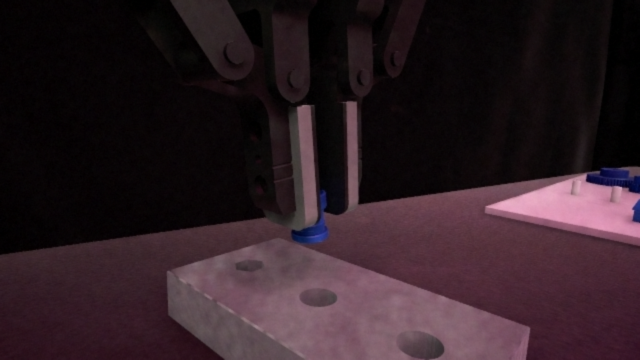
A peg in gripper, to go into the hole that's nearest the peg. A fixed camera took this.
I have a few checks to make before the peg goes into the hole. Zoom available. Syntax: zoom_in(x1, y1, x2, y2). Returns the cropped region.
zoom_in(210, 180, 380, 350)
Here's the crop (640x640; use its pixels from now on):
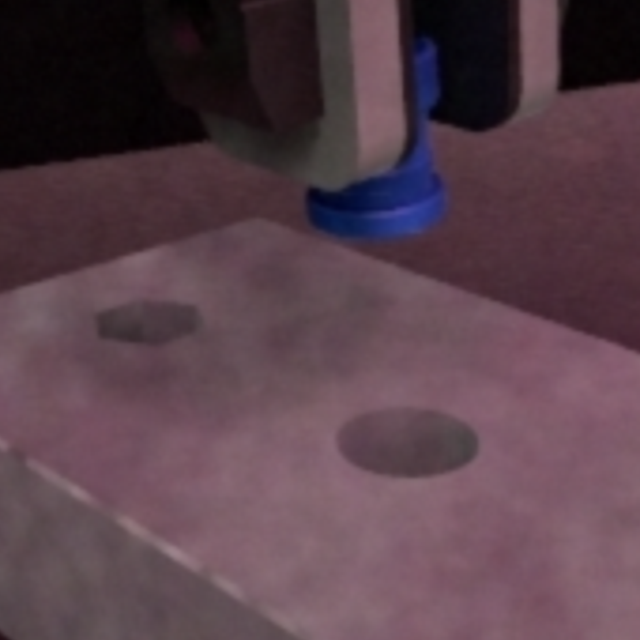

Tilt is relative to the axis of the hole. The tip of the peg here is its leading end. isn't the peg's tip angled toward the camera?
no

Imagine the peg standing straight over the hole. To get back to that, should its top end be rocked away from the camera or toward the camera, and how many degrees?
Away from the camera, 4 degrees.

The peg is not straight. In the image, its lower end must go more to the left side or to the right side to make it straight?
left

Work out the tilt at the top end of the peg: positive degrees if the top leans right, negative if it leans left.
-5°

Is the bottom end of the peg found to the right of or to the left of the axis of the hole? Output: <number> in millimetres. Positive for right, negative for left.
-4

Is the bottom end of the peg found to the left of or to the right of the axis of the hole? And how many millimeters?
4 mm left

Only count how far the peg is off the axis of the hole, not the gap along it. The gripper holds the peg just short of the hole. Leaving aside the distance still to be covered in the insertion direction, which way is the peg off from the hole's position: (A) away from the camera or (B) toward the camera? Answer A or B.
B

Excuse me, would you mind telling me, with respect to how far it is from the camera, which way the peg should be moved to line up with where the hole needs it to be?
Farther from the camera

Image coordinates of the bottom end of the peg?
(377, 212)

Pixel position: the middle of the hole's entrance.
(407, 440)

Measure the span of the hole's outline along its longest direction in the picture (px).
144

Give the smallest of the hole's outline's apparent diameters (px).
70

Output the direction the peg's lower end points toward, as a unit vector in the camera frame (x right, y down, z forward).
[0.06, 0.97, 0.24]

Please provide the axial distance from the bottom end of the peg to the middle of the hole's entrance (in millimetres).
26

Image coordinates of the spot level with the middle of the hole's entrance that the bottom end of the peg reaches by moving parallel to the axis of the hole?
(369, 468)
